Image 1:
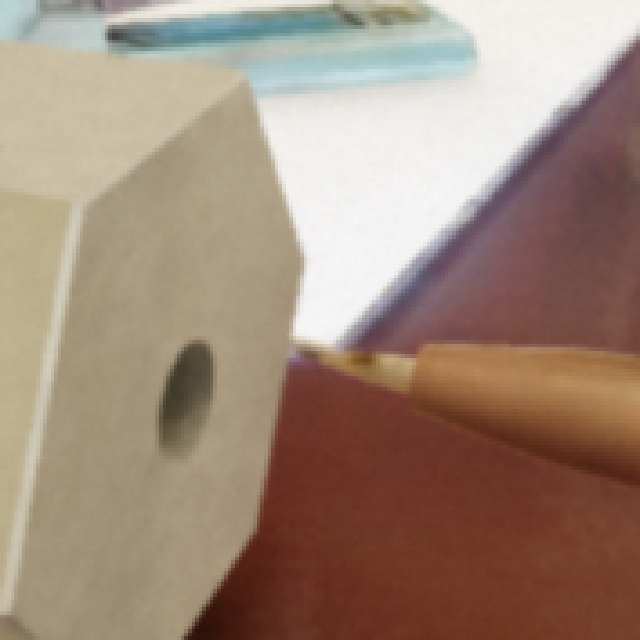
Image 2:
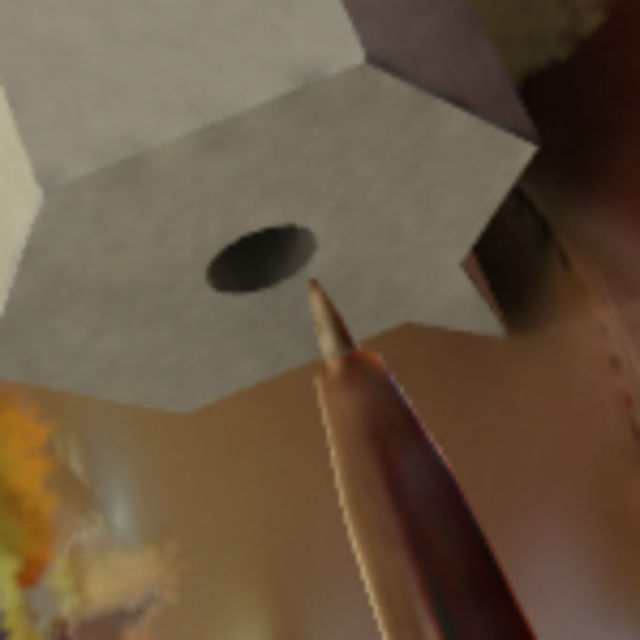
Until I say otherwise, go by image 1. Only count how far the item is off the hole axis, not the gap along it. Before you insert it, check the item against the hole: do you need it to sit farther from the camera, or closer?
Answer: Closer

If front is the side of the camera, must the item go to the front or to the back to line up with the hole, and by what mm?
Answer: To the front, 6 mm.

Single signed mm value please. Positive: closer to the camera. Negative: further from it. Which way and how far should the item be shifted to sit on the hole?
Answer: 6

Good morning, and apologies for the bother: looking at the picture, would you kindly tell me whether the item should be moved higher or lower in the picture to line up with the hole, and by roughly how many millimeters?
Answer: Lower, by 6 mm

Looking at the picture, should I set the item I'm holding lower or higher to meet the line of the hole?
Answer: lower
